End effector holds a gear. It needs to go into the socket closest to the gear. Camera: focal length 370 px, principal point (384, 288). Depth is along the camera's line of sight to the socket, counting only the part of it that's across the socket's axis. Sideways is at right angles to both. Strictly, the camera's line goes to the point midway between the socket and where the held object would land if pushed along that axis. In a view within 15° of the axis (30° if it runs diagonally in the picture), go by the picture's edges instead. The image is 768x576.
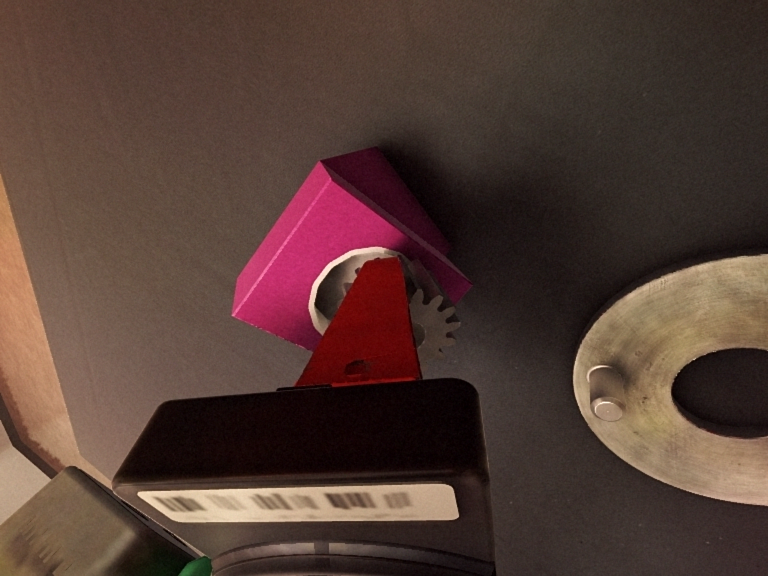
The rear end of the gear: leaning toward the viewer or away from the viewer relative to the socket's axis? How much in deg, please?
4 deg away
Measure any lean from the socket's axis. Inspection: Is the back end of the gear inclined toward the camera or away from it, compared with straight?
The back end is inclined 4° away from the camera.
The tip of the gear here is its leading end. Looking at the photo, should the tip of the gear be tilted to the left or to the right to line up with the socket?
To the left.
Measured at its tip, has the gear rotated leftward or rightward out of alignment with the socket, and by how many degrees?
Rightward, 3°
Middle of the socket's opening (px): (368, 301)
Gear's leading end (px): (387, 299)
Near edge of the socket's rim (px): (345, 258)
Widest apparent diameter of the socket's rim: 108 px
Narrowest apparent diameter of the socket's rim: 89 px
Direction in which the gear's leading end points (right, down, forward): [-0.25, -0.54, 0.80]
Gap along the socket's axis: 5 mm
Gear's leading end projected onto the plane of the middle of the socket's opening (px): (384, 293)
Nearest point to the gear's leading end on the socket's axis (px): (371, 307)
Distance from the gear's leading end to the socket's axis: 8 mm
